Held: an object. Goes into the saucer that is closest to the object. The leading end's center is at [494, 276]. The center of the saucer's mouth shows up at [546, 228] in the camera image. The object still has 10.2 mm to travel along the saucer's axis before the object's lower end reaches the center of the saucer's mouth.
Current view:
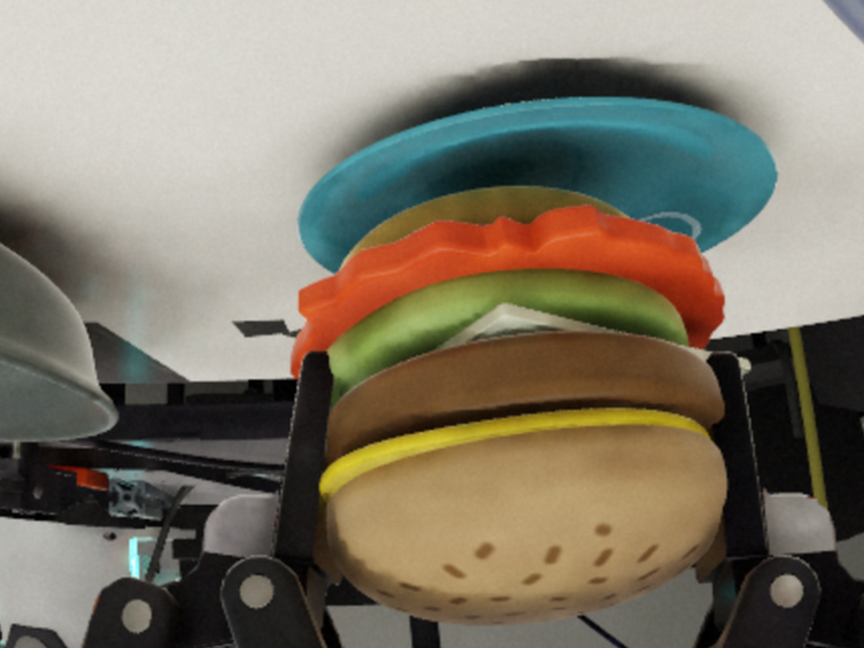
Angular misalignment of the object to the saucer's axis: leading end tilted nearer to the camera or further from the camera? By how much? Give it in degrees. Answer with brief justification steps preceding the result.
If it were straight, the object would be seen about 72° from end-on
It's seen about 57° from end-on
Its rear end leans 72 - 57 = 15° nearer to the camera, so its leading end points further from the camera
Answer: Further, 15 degrees
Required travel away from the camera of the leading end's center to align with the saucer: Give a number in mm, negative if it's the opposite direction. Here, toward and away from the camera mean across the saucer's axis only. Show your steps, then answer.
Leading end at [494, 276], saucer at [546, 228]
Gap along the axis ≈ 10.2 mm
Pushed straight in, it lands at [489, 228]
Its miss has a component of 6.7 px nearer to the camera
Scale that way ≈ 1.81 px/mm
Offset = 6.7 / 1.81 = 3.7 mm
Answer: 3.7
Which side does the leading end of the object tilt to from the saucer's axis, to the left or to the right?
Left
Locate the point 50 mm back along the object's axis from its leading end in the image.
[527, 526]
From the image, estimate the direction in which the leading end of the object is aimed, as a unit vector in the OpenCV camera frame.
[-0.11, -0.75, 0.65]
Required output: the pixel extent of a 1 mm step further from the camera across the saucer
1.8
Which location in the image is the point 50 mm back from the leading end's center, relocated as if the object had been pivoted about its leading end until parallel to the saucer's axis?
[522, 534]
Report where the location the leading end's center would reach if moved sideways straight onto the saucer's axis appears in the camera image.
[552, 275]
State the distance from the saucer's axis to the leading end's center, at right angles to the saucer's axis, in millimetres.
12.0 mm
